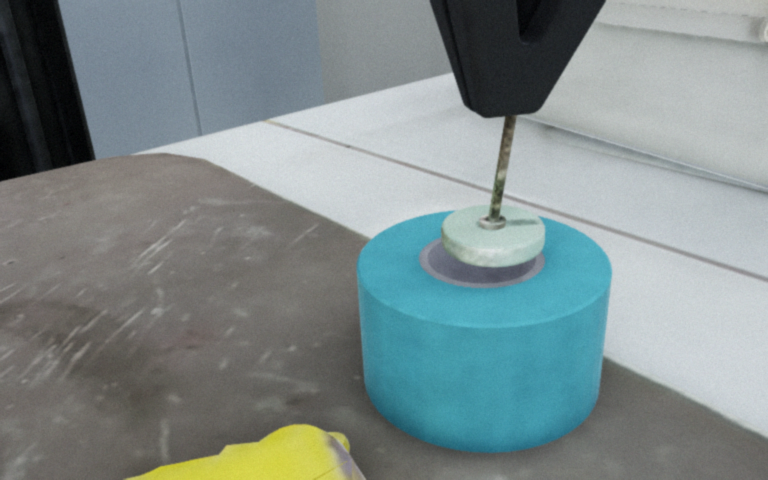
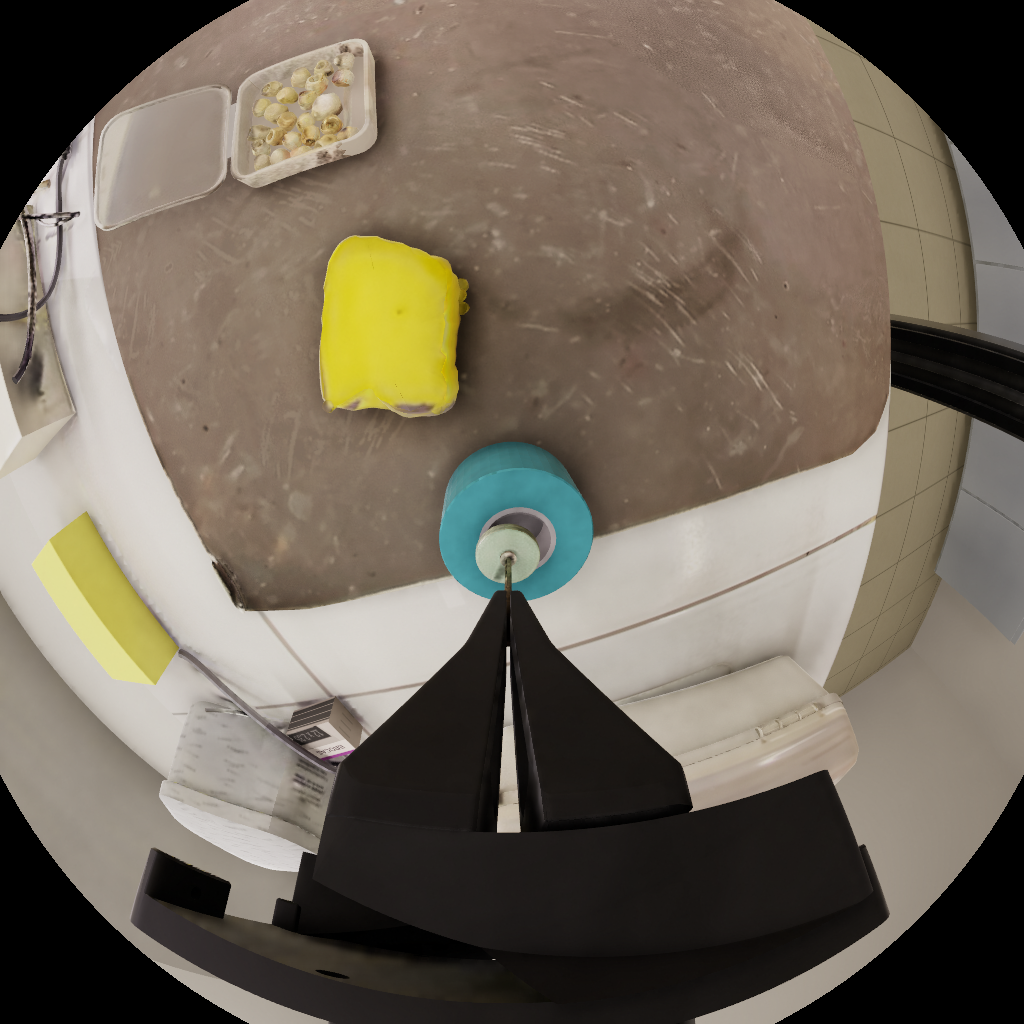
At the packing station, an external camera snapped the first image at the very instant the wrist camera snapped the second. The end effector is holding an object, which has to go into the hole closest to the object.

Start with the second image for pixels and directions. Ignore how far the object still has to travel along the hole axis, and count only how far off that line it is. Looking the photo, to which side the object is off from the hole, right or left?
Left
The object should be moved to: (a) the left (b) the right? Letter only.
b
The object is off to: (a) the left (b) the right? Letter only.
a
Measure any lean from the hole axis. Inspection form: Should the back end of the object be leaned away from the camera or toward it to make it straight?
The back end should be leaned 2° away from the camera.
